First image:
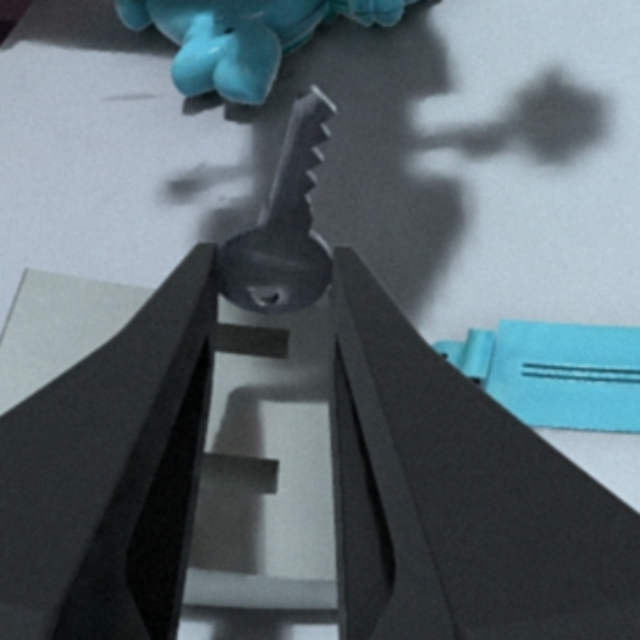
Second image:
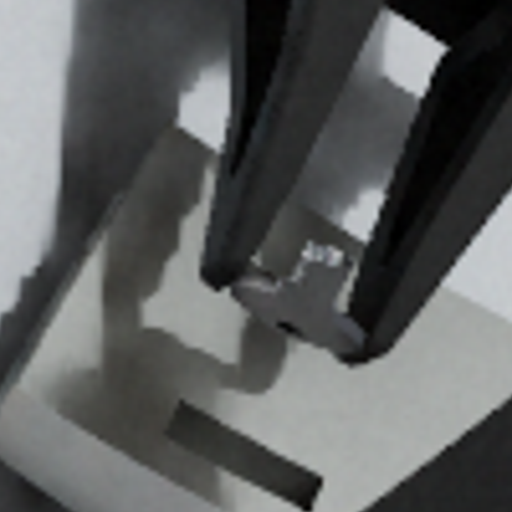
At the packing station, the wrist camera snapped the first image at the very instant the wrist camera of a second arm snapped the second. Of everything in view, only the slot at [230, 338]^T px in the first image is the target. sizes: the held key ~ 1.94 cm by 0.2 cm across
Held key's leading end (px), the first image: [261, 309]
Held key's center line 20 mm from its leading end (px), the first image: [285, 218]
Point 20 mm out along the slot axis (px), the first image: [233, 287]
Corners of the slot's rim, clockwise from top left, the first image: [174, 316], [290, 329], [287, 359], [168, 345]
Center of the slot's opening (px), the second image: [244, 457]
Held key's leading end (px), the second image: [289, 329]
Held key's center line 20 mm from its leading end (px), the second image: [308, 298]
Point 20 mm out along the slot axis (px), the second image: [281, 421]
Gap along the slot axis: 29.1 mm
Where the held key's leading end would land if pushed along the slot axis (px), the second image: [234, 391]
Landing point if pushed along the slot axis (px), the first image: [250, 382]
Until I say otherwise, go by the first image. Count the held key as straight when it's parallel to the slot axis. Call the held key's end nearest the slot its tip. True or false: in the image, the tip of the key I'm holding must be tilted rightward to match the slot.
True
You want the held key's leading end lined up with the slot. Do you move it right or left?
Left
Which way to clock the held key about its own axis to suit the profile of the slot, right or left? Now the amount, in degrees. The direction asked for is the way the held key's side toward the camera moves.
2 degrees left
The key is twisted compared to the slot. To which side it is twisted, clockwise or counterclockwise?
Counterclockwise
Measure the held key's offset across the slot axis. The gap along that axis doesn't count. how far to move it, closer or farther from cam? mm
farther, 10.0 mm
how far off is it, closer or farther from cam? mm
closer, 10.0 mm
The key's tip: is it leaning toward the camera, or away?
toward
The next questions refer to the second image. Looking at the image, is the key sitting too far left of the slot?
Yes
